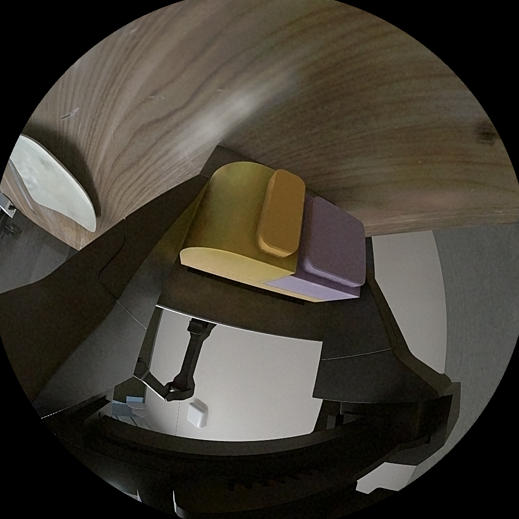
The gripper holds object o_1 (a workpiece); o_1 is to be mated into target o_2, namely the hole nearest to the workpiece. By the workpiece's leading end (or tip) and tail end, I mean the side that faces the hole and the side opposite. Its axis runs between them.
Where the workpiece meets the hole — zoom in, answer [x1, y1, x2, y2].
[120, 100, 400, 380]
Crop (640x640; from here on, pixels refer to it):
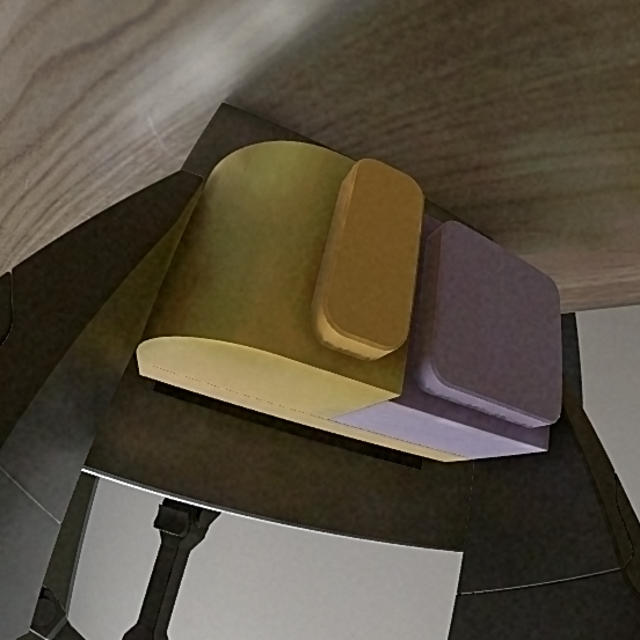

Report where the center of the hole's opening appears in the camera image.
(314, 366)

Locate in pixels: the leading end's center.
(325, 347)

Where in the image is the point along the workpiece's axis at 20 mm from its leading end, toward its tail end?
(373, 312)

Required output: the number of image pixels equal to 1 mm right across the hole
4.1

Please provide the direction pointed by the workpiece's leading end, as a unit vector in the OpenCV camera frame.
[-0.36, 0.24, 0.90]

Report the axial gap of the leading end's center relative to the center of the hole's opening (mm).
12

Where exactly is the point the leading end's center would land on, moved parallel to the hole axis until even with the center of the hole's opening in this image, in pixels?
(301, 365)

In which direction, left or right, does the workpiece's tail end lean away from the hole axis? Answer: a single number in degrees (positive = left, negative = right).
3

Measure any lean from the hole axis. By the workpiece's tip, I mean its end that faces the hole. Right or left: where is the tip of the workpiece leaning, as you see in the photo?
right

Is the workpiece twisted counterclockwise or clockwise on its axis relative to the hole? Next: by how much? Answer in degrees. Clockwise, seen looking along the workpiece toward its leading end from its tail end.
0°

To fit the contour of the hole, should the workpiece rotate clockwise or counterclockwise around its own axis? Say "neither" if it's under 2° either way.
neither

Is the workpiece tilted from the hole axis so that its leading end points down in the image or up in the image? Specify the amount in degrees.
3° up

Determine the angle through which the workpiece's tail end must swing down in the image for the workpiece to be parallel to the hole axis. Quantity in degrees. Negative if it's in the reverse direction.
-3

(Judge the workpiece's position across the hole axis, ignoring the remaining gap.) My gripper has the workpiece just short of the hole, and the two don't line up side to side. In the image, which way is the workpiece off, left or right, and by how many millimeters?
Left, 3 mm

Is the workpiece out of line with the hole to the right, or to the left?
left
